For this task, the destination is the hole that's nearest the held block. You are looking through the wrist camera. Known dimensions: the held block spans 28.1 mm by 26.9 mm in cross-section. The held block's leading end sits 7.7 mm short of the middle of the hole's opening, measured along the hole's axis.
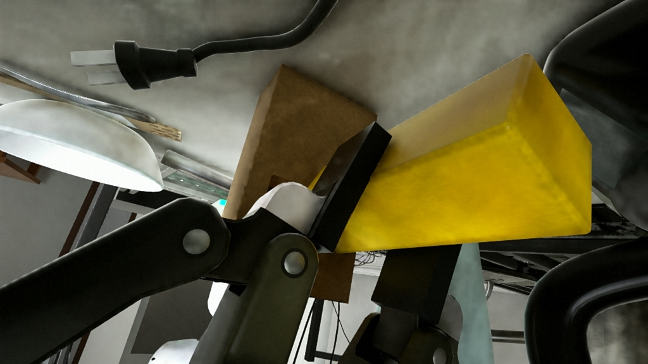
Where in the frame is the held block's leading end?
[330, 209]
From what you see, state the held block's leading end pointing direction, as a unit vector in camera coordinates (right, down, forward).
[-0.52, 0.25, 0.82]
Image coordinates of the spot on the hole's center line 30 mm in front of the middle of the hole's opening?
[332, 210]
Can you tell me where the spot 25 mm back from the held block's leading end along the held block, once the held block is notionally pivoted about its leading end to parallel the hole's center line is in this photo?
[366, 201]
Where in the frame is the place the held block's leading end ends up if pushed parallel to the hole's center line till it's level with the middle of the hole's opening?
[321, 210]
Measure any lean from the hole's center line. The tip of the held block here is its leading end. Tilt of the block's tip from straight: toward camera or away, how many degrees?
Toward, 2.7°
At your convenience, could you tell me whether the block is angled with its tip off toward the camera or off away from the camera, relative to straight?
Toward
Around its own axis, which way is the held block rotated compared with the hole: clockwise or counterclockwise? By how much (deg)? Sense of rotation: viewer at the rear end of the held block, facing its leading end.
25.3° clockwise
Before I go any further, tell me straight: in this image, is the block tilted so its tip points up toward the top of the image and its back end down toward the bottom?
No
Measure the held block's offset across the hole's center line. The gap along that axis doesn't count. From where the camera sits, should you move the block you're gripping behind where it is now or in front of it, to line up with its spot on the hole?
In front
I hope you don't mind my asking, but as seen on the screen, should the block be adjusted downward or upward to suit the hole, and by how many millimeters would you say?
Downward, 1 mm
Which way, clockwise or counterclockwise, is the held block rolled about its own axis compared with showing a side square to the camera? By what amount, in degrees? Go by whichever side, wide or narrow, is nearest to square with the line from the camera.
33.5° counterclockwise
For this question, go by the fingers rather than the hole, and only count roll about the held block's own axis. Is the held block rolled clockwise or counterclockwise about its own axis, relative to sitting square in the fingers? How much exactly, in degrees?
6.0° clockwise
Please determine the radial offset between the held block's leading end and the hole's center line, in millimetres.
13
